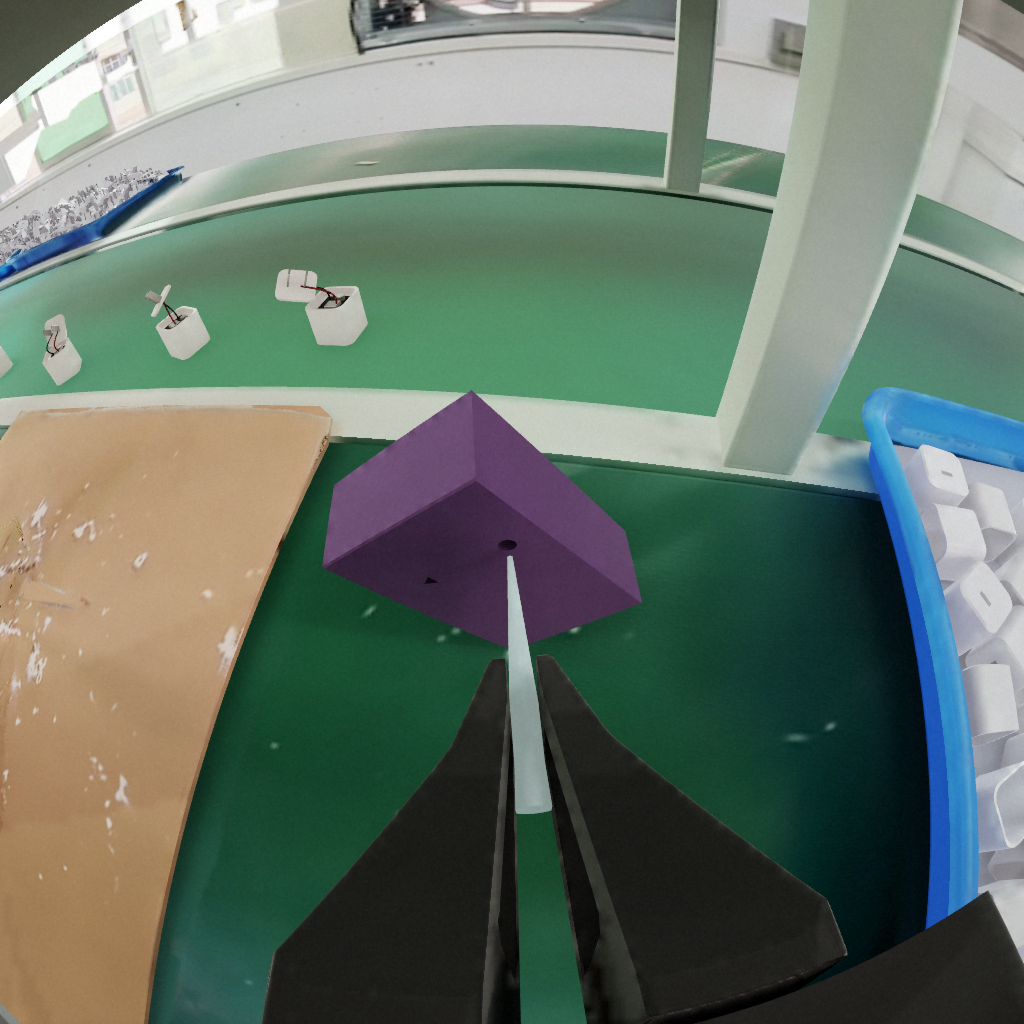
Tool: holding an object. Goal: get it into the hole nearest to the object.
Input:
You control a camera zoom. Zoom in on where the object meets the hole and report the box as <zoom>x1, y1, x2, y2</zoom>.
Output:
<zoom>400, 480, 580, 660</zoom>
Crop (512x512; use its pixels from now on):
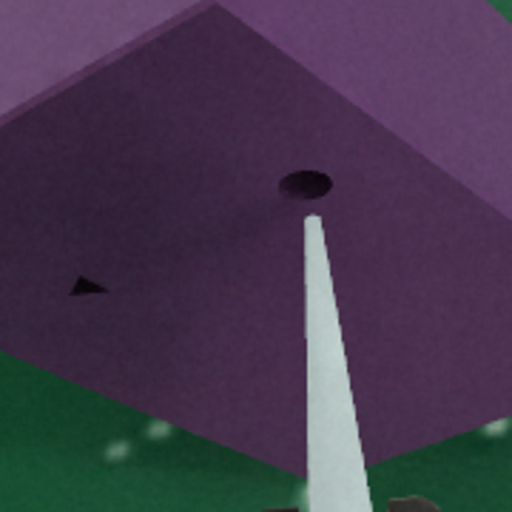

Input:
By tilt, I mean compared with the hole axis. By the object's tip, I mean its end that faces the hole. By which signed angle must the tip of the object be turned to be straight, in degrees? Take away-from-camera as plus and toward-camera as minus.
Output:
-8°

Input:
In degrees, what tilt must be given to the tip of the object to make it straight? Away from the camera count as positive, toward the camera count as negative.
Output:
-8°

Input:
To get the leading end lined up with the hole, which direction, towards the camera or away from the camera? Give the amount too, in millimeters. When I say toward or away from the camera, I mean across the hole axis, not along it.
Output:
Towards, 0.5 mm
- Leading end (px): [312, 220]
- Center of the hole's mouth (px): [304, 185]
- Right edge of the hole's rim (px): [332, 183]
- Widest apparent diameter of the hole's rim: 56 px
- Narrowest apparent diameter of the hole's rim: 30 px
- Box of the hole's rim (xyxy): [276, 170, 332, 200]
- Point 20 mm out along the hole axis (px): [322, 380]
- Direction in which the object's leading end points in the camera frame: [-0.07, -0.71, 0.70]
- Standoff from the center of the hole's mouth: 3.5 mm
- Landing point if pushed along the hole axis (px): [309, 188]
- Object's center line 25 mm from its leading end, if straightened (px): [337, 473]
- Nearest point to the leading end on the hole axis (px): [307, 218]
